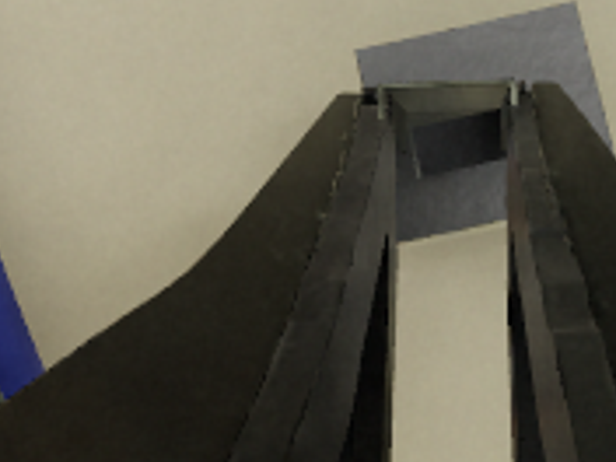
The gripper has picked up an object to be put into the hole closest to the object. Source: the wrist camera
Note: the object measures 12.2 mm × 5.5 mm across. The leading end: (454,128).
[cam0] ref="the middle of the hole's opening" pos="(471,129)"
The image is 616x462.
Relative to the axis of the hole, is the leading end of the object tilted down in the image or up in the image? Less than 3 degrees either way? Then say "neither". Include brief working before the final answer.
Leading end at (454,128)
30 mm back along its center line: (448,114)
If it were straight, that would be at (449,88)
The difference has a component of 26.2 px down in the image
At about 10.73 px/mm, that's 26.2 / 10.73 = 2.4 mm
Its top leans asin(2.4 / 30) = 5° that way, so its leading end points up in the image
Final answer: Up

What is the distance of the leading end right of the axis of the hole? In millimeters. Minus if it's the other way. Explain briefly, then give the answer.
Leading end at (454,128), hole at (471,129)
Gap along the axis ≈ 4.6 mm
Pushed straight in, it lands at (454,133)
Its miss has a component of 17.3 px left
Scale that way ≈ 8.06 px/mm
Offset = 17.3 / 8.06 = 2.1 mm
Final answer: -2.1

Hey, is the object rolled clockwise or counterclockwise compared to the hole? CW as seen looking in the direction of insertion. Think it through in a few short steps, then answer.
Across its leading end, its midline runs from (403,130) to (504,126)
Matched to the hole, that would run from (404,139) to (503,117)
So it's rolled about 11° clockwise
Final answer: Clockwise

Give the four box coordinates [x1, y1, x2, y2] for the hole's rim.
[402, 80, 542, 178]

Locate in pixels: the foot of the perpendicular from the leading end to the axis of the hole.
(472,124)
